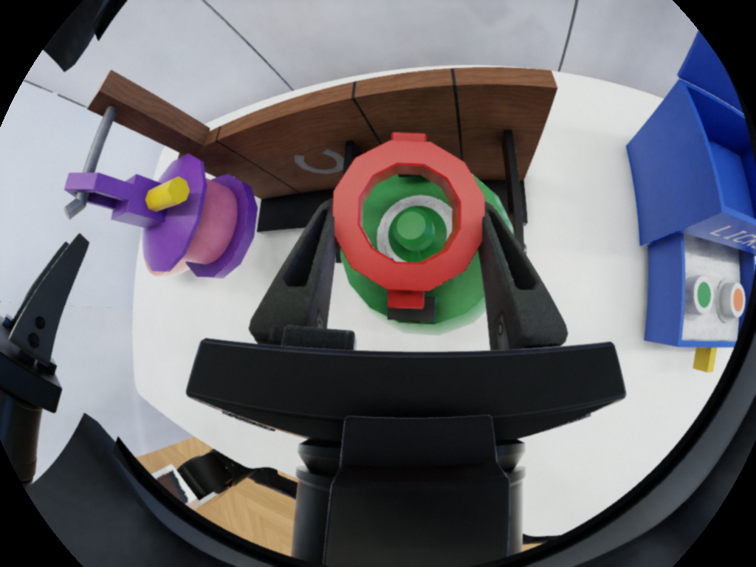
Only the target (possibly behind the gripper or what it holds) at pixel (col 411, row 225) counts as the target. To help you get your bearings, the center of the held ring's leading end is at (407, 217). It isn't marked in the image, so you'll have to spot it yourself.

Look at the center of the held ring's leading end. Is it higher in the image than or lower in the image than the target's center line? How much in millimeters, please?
0.6 mm higher
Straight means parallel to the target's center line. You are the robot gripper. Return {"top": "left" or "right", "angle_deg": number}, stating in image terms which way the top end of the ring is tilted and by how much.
{"top": "right", "angle_deg": 15.0}
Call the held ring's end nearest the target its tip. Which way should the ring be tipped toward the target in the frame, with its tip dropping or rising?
dropping
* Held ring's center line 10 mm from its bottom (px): (409, 213)
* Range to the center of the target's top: 13.6 cm
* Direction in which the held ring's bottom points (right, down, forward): [0.04, -0.08, 1.00]
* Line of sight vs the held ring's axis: 9.7°
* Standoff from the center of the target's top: 10.3 mm
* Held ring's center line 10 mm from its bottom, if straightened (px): (402, 210)
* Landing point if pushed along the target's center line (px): (412, 223)
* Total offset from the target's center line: 0.8 mm
